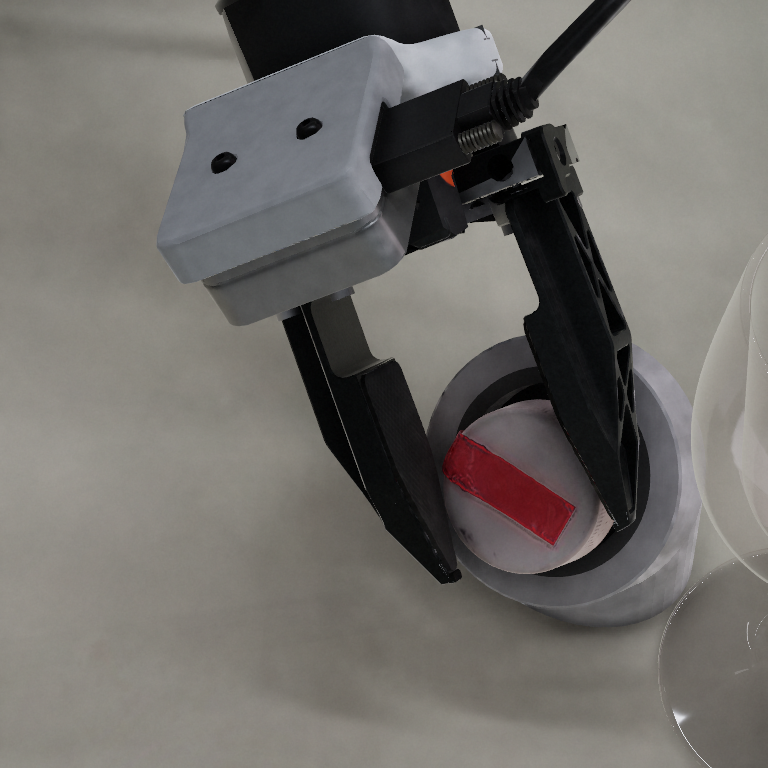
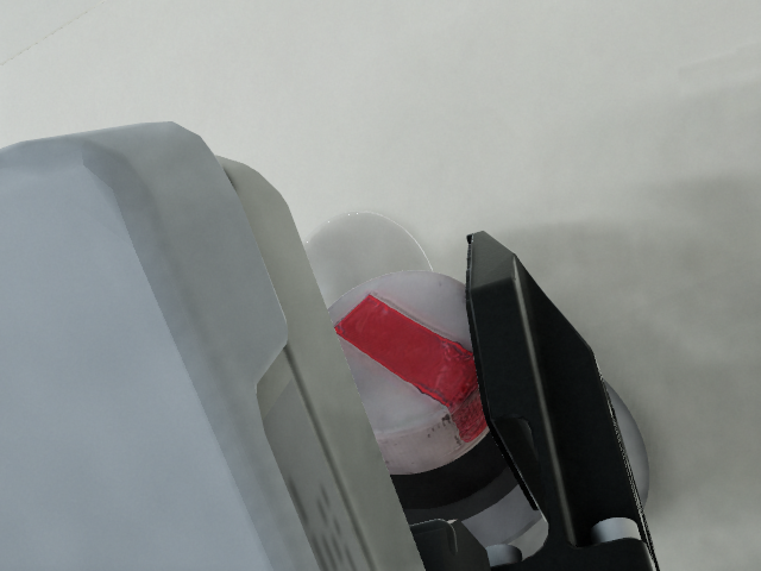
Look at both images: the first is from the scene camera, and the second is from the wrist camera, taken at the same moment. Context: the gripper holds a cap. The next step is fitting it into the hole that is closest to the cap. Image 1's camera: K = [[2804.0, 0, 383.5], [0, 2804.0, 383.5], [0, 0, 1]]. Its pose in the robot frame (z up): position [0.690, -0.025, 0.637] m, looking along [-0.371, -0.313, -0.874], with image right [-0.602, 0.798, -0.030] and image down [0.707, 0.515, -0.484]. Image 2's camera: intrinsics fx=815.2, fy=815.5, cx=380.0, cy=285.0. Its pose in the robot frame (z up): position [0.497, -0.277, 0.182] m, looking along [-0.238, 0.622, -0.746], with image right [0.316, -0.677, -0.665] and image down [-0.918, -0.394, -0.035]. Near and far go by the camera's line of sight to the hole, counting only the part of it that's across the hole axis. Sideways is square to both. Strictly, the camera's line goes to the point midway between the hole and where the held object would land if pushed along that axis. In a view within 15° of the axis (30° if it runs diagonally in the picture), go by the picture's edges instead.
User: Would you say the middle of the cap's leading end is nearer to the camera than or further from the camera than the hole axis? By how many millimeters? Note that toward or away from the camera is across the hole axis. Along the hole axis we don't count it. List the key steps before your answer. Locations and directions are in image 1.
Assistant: Image 1: leading end at [541, 482], hole at [549, 471]
Image 2: leading end at [413, 386], hole at [426, 413]
Let g be the gap along the axis, d the offset away from image 1's camera, and s the offset downward in image 1
s ≈ 2.0 mm
In image 1 it looks 2.4 mm out along the axis: 0.38 g + 0.93 d = 2.4
In image 2 it looks 6.0 mm out along the axis: 0.56 g - 0.25 d + 0.79 s = 6.0
Solving: g = 7.6 mm, d = -0.5 mm
So: nearer, 0.5 mm
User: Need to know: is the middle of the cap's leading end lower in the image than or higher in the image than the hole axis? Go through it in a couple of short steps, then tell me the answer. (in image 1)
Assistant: Leading end at [541, 482], hole at [549, 471]
Gap along the axis ≈ 7.7 mm
Pushed straight in, it lands at [553, 479]
Its miss has a component of 8.4 px toward the bottom of the picture
Scale that way ≈ 4.25 px/mm
Offset = 8.4 / 4.25 = 2.0 mm
So: lower
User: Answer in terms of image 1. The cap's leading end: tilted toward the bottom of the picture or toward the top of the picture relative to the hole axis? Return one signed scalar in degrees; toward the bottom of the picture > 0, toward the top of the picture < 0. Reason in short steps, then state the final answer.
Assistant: Leading end at [541, 482]
10 mm back along its center line: [526, 488]
If it were straight, that would be at [526, 488]
The difference has a component of 0.8 px toward the bottom of the picture
At about 4.36 px/mm, that's 0.8 / 4.36 = 0.2 mm
Its rear end leans asin(0.2 / 10) = 1° that way, so its leading end points toward the top of the picture
So: -1
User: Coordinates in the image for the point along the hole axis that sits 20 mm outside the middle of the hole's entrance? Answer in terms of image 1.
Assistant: [517, 481]
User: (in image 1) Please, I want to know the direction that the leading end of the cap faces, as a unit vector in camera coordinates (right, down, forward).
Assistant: [0.41, -0.10, 0.91]
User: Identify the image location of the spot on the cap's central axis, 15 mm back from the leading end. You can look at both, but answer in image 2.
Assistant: [391, 343]
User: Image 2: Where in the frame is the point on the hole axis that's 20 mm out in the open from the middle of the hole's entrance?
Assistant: [399, 360]
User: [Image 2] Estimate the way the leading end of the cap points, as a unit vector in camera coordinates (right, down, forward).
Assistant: [0.31, 0.63, 0.71]
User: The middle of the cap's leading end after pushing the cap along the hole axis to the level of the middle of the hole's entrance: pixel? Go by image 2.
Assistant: [423, 406]
